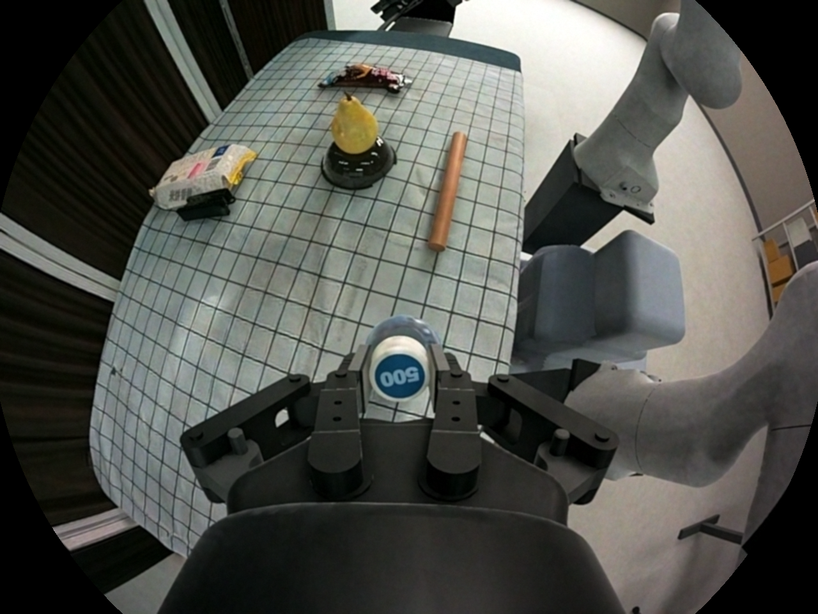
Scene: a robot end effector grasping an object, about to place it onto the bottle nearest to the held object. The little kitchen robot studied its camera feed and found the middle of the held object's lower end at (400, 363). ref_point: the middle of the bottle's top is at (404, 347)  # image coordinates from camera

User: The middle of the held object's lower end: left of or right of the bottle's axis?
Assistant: left
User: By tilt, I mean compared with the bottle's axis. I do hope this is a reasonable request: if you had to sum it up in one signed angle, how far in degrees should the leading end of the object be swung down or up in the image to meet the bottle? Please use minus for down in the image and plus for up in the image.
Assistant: -27°
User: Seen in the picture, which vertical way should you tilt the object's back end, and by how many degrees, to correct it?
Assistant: Up, 27°
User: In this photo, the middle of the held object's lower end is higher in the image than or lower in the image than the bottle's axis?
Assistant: lower
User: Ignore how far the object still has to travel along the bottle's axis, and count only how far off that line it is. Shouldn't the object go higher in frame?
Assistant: Yes
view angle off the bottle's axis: 7°
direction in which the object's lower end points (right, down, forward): [-0.02, -0.22, 0.98]
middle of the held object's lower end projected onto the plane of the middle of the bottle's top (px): (399, 364)
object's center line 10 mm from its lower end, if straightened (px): (400, 361)
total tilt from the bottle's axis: 27°
